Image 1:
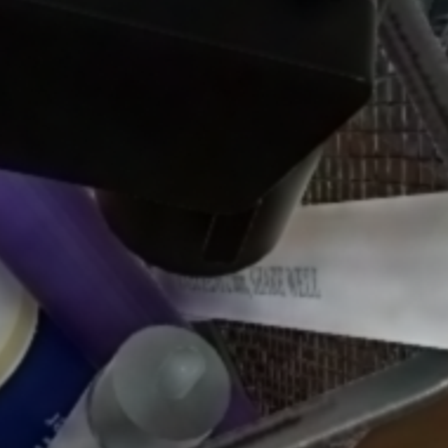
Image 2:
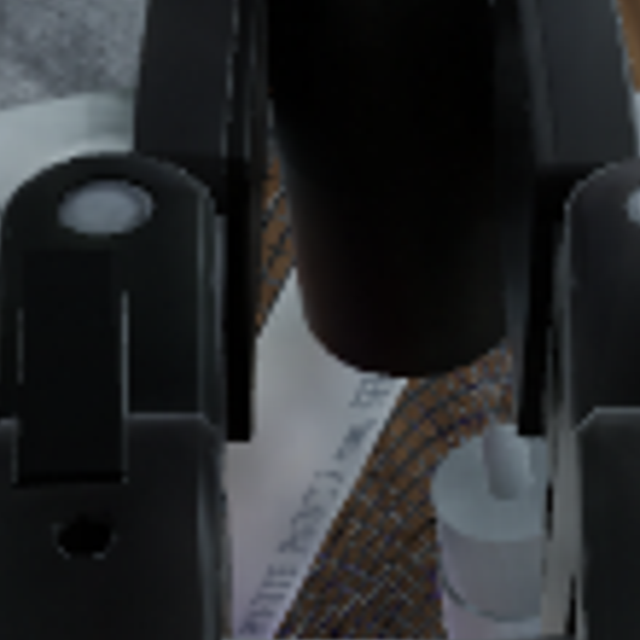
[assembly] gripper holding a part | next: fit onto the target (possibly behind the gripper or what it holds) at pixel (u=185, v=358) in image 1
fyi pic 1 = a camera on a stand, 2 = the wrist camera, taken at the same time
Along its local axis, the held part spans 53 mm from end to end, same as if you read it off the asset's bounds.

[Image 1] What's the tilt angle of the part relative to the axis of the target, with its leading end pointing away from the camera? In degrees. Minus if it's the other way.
0
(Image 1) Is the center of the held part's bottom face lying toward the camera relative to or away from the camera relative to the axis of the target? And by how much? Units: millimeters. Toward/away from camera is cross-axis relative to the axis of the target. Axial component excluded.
6.1 mm away
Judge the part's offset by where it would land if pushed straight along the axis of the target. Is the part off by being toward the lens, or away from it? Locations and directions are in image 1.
Away from the lens, 6.1 mm.
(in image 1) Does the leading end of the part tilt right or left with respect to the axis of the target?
Left
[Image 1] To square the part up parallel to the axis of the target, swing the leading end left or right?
Right
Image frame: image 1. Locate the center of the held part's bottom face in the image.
[194, 184]
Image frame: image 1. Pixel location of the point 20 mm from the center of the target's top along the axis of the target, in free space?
[181, 278]
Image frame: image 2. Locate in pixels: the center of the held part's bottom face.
[415, 289]
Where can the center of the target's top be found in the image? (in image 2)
[503, 436]
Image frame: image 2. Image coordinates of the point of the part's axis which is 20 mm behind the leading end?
[392, 119]
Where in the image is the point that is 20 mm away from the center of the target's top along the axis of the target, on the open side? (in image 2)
[495, 333]
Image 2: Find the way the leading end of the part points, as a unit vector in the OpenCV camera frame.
[0.02, 0.66, 0.75]
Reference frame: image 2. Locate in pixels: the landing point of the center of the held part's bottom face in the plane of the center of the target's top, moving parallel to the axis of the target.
[433, 430]
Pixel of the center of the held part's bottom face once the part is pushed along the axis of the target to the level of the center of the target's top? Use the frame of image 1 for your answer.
[197, 306]
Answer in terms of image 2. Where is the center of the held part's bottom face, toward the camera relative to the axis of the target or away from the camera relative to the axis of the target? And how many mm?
1.3 mm away
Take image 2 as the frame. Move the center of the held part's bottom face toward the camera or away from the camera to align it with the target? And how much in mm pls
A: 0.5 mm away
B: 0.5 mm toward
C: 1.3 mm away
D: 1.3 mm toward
D
